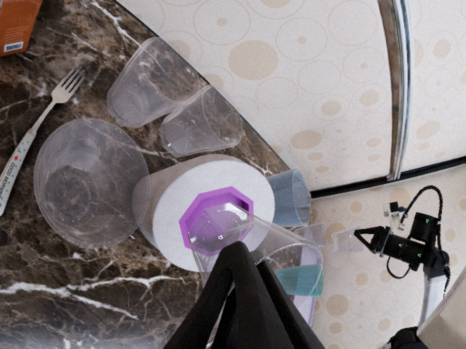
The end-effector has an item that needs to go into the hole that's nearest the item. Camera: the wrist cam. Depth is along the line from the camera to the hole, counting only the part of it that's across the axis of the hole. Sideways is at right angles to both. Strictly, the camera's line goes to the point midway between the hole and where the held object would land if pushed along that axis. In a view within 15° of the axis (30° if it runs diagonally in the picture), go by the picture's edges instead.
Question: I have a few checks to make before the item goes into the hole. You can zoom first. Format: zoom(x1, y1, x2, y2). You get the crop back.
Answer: zoom(170, 160, 280, 270)
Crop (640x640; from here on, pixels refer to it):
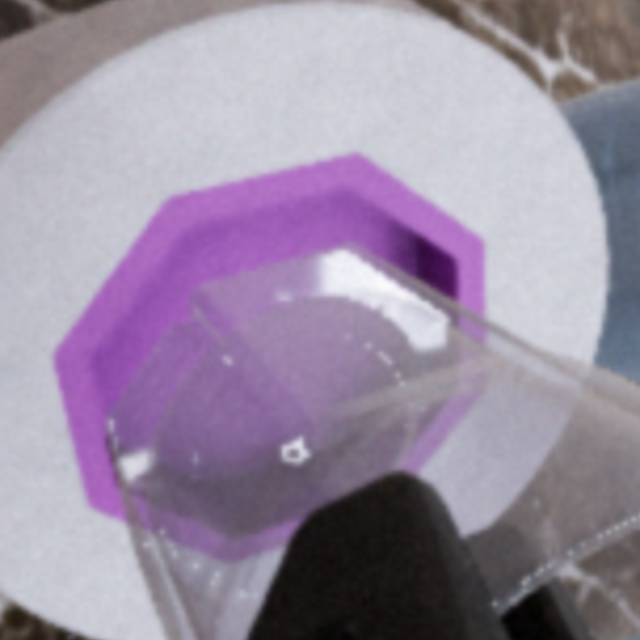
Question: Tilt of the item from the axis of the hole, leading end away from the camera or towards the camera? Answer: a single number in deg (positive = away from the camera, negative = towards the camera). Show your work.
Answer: Leading end at x=295, y=428
10 mm back along its center line: x=320, y=457
If it were straight, that would be at x=317, y=462
The difference has a component of 2.3 px towards the camera
At about 4.62 px/mm, that's 2.3 / 4.62 = 0.5 mm
Its rear end leans asin(0.5 / 10) = 3° that way, so its leading end points away from the camera
Answer: 3
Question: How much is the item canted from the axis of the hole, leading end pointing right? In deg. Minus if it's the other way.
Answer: -5
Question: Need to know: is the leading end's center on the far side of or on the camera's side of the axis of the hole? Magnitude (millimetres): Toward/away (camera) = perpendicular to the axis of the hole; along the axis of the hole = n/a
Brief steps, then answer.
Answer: Leading end at x=295, y=428, hole at x=287, y=375
Gap along the axis ≈ 12.4 mm
Pushed straight in, it lands at x=270, y=389
Its miss has a component of 2.2 px away from the camera
Scale that way ≈ 4.52 px/mm
Offset = 2.2 / 4.52 = 0.5 mm
Answer: 0.5 mm to the far side
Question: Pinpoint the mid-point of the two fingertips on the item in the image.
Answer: x=421, y=538
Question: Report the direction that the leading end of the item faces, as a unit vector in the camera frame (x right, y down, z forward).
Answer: [-0.44, -0.24, 0.87]
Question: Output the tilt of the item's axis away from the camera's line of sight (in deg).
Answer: 38
